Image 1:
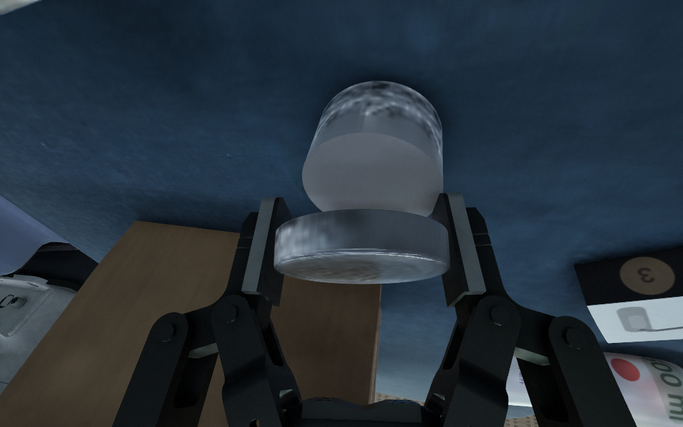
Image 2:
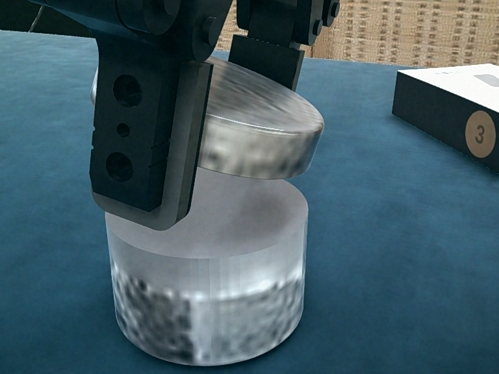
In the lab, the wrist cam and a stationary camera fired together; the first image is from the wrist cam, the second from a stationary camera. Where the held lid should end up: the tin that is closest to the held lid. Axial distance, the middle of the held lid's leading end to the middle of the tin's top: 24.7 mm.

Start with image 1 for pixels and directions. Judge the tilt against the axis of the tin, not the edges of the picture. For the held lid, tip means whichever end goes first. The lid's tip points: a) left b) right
a
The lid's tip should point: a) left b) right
b
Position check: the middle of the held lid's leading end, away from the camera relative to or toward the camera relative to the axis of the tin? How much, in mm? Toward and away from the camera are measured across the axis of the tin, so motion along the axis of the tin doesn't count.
Toward, 0.1 mm
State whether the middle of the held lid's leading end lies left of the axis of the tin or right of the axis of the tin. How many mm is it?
Left, 0.4 mm
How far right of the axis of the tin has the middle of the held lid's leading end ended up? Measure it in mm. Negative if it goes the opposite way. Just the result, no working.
-0.4
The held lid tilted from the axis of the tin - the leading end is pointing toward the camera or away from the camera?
Toward
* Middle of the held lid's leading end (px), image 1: (360, 239)
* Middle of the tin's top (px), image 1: (369, 190)
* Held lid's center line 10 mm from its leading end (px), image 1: (360, 266)
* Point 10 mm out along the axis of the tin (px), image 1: (366, 208)
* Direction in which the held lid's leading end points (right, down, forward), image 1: [0.01, -0.94, 0.35]
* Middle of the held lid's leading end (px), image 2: (204, 124)
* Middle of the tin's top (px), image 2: (207, 204)
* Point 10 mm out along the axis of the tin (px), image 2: (206, 173)
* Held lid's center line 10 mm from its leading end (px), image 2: (215, 90)
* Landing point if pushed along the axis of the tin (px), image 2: (206, 205)
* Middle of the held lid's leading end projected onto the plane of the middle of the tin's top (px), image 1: (368, 189)
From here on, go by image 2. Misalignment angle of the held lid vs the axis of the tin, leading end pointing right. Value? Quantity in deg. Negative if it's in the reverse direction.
-19
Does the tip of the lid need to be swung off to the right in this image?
Yes.
